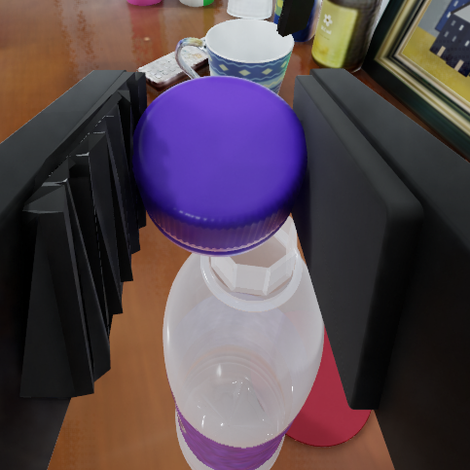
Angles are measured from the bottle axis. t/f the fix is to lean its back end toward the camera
false
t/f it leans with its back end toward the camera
true
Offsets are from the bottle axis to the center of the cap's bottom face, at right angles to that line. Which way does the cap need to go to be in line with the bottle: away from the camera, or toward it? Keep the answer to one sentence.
It needs to go away from the camera.
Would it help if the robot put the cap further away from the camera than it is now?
Yes
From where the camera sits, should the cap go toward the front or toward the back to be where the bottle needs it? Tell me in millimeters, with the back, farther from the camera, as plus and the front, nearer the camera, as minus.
+12.3 mm
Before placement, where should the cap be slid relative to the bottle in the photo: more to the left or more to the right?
It should be slid more to the right.
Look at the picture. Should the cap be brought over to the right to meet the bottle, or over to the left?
right
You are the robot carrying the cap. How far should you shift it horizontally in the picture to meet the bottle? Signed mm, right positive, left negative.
+9.4 mm
